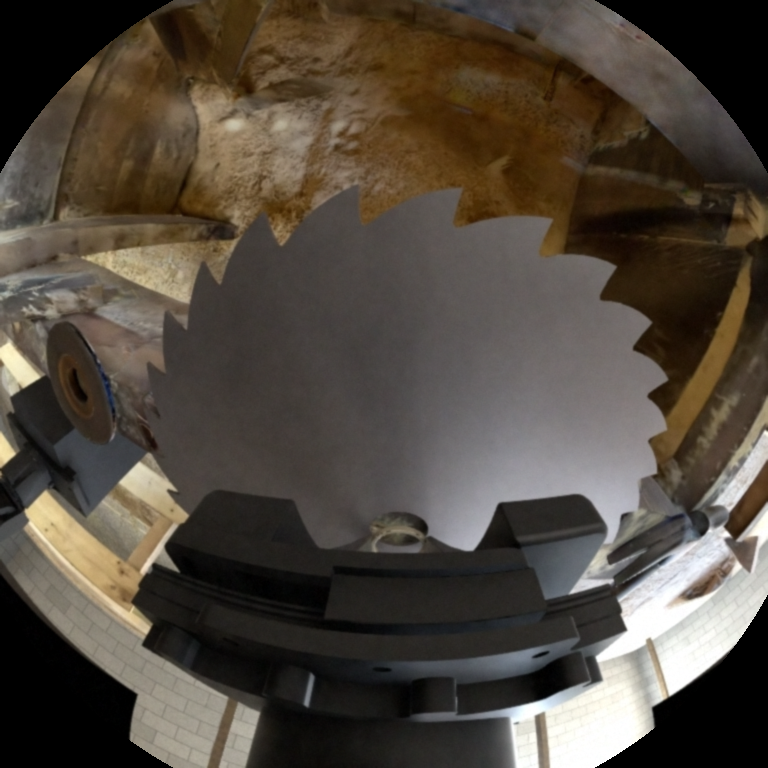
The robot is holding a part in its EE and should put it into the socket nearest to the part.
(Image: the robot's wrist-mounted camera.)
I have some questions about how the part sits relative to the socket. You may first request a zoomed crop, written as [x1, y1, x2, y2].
[340, 490, 450, 600]
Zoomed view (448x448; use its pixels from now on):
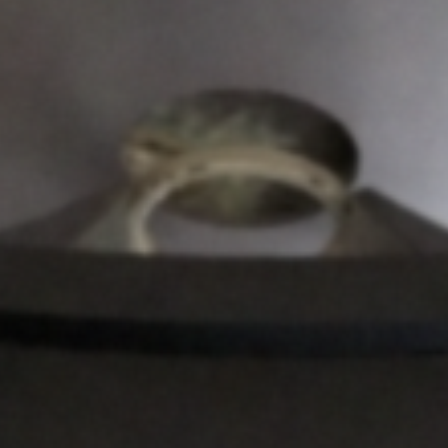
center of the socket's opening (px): (240, 164)
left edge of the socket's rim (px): (120, 156)
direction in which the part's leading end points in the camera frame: [0.06, -0.35, 0.94]
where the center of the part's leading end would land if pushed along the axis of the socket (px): (240, 205)

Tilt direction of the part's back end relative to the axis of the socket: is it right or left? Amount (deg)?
right, 1.3 degrees

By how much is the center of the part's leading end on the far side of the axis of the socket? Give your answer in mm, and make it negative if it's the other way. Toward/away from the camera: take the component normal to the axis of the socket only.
9.3

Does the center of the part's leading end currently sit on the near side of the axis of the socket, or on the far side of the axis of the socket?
far side

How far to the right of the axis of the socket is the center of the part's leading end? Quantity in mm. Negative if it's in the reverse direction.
0.3

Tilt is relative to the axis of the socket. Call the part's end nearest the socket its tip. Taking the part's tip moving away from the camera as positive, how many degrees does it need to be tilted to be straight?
-4.5°
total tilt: 4.7 degrees
